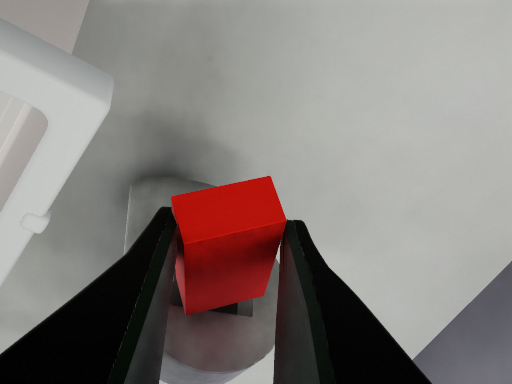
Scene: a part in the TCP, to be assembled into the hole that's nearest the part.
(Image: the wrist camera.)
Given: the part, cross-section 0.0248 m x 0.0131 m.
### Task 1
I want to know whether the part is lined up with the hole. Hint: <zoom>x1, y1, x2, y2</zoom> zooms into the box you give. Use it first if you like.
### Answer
<zoom>110, 130, 360, 380</zoom>
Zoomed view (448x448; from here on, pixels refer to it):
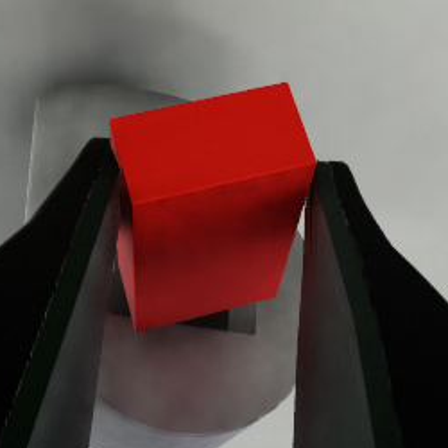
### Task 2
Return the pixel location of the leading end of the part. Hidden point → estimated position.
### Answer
(197, 280)
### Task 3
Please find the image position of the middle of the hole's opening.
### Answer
(186, 285)
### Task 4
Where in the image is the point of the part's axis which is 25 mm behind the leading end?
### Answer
(204, 220)
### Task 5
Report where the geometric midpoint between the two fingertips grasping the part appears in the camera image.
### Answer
(205, 242)
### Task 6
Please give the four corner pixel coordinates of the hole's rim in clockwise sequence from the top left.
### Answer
(117, 235), (257, 258), (255, 335), (109, 314)
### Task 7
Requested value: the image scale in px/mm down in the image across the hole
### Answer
5.4
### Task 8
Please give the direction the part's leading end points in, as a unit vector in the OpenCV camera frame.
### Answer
[-0.09, 0.50, 0.86]
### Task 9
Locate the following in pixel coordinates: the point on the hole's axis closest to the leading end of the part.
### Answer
(194, 276)
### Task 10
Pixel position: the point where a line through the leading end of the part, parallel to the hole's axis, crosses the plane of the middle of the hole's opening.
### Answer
(189, 289)
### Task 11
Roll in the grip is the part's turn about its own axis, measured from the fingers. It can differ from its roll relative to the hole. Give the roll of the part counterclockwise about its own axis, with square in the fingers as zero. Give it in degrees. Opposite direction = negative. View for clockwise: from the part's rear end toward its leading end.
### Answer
20
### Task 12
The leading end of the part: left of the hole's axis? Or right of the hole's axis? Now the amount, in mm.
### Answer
0.6 mm right
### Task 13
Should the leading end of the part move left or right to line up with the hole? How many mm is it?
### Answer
0.6 mm left
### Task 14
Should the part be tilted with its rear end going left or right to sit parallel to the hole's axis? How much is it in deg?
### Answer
15° right
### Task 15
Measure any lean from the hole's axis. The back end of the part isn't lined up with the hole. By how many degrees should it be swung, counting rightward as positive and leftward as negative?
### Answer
+15°
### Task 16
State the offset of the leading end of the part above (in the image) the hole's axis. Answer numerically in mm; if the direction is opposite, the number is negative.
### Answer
-0.6
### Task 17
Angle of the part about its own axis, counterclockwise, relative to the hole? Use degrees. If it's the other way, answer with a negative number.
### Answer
18
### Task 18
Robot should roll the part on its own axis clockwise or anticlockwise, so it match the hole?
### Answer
clockwise
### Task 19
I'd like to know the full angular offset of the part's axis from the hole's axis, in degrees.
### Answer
15
